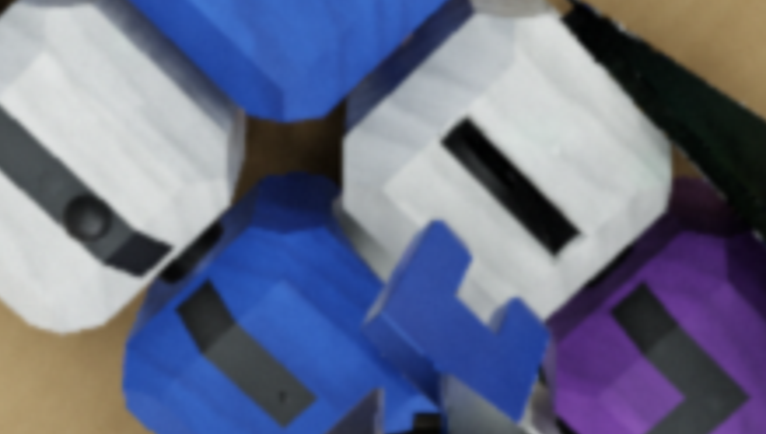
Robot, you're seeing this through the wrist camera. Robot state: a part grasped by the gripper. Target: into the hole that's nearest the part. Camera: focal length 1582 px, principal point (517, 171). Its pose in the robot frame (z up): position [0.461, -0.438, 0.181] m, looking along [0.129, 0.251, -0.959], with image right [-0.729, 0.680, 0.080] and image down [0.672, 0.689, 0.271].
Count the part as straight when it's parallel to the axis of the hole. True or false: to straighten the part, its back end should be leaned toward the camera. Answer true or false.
true
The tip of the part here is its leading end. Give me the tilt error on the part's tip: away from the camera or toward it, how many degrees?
Toward the camera, 3°
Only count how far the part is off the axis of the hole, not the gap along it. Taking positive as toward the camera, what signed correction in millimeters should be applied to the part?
+5 mm
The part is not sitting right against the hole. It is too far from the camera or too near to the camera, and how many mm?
Too far from the camera, by 5 mm.
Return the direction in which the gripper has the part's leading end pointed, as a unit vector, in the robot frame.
[-0.26, 0.10, -0.96]
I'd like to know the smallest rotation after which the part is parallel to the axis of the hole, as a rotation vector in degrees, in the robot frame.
[-6, -15, 0]
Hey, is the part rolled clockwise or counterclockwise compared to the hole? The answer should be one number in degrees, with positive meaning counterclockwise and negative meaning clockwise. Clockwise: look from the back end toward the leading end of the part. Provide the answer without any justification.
+1
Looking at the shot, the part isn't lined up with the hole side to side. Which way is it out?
Left
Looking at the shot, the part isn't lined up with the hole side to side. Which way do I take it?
Right
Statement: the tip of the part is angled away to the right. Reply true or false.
true
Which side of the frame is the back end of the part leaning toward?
Left
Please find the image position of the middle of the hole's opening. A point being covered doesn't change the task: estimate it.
(511, 189)
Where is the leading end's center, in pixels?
(488, 272)
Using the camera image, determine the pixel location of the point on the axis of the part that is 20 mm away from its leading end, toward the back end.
(442, 374)
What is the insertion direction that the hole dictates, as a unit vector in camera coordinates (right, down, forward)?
[-0.08, -0.27, 0.96]
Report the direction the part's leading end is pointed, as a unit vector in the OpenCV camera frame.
[0.18, -0.37, 0.91]
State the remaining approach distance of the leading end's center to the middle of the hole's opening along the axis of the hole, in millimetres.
8 mm
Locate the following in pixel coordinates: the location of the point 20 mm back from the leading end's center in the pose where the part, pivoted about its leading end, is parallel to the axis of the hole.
(503, 352)
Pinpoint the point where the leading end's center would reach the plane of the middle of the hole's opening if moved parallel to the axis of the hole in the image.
(483, 246)
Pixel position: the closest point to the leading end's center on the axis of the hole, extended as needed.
(518, 213)
